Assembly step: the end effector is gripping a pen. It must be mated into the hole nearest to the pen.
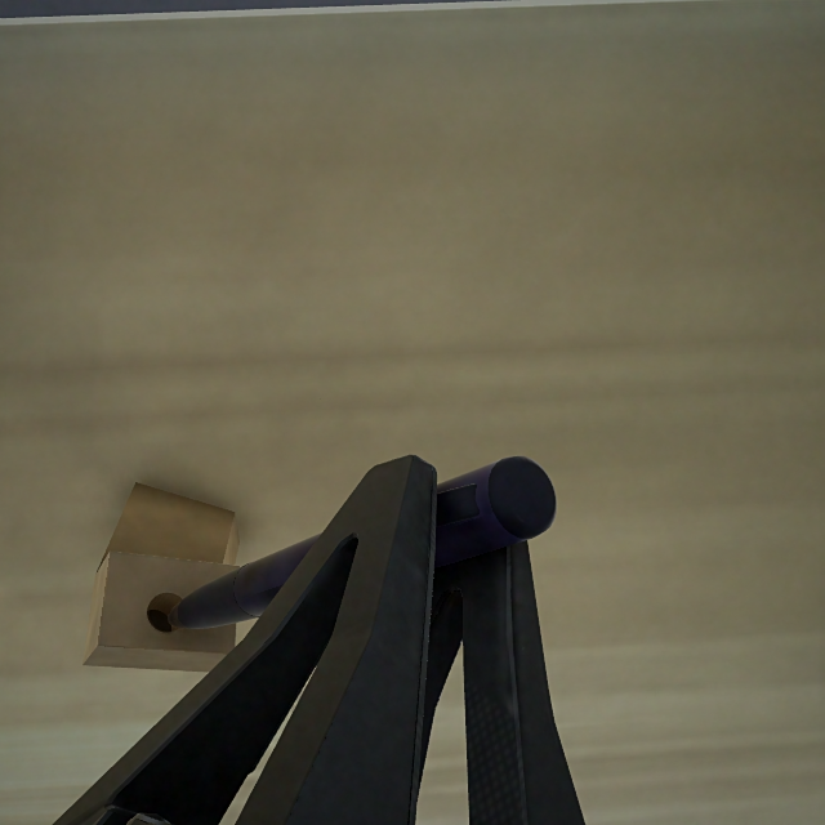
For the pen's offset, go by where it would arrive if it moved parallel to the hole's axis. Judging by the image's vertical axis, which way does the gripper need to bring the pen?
Up
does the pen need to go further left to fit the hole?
yes
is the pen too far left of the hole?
no
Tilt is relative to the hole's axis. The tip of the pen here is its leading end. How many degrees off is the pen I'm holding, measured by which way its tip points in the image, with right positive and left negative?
-9°
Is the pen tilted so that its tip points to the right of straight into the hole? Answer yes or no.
no
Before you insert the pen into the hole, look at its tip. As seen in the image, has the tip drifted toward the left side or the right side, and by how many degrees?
The left side, 9 degrees
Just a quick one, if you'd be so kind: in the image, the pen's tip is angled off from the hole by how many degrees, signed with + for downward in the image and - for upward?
-5°
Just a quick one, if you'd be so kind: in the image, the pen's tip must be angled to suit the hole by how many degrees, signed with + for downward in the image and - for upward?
+5°
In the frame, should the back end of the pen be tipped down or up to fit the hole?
up
